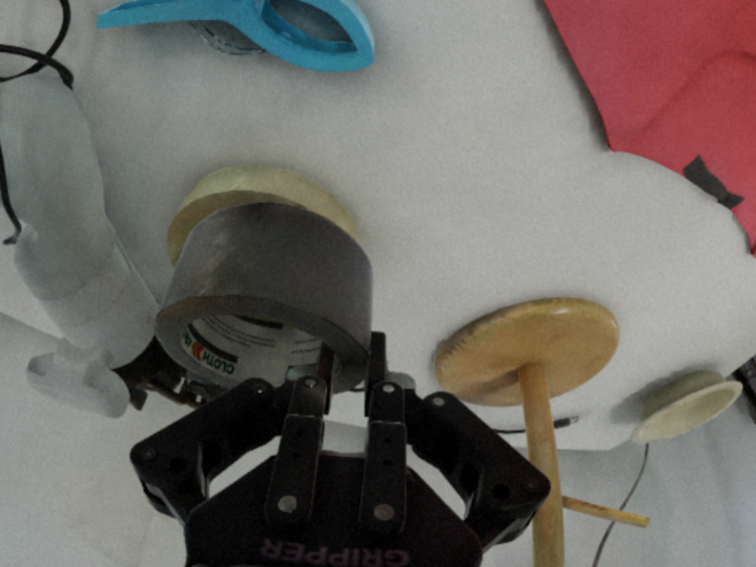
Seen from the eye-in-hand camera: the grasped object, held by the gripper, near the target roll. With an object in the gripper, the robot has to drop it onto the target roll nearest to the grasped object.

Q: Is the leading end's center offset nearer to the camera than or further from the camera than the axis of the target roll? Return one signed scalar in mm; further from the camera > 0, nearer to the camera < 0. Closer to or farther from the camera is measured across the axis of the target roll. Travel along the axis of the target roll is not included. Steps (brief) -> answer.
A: Leading end at [276, 273], target roll at [259, 270]
Gap along the axis ≈ 15.9 mm
Pushed straight on, it lands at [282, 252]
Its miss has a component of 23.6 px nearer to the camera
Scale that way ≈ 1.15 px/mm
Offset = 23.6 / 1.15 = 20.5 mm
Answer: -20.5
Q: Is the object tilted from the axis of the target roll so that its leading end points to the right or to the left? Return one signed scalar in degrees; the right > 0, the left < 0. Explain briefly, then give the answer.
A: Leading end at [276, 273]
50 mm back along its center line: [259, 357]
If it were straight, that would be at [256, 354]
The difference has a component of 3.9 px to the right
At about 2.18 px/mm, that's 3.9 / 2.18 = 1.8 mm
Its tail end leans asin(1.8 / 50) = 2° that way, so its leading end points to the left
Answer: -2
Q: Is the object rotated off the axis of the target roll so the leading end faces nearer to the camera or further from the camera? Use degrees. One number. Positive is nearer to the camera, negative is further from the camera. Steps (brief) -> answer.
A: If it were straight, the object would be seen about 50° from end-on
It's seen about 53° from end-on
Its tail end leans 53 - 50 = 3° further from the camera, so its leading end points nearer to the camera
Answer: 3
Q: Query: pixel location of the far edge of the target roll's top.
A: [246, 321]
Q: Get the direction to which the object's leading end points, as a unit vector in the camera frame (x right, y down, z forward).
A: [0.12, -0.72, 0.68]
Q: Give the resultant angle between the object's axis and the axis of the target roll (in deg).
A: 4°
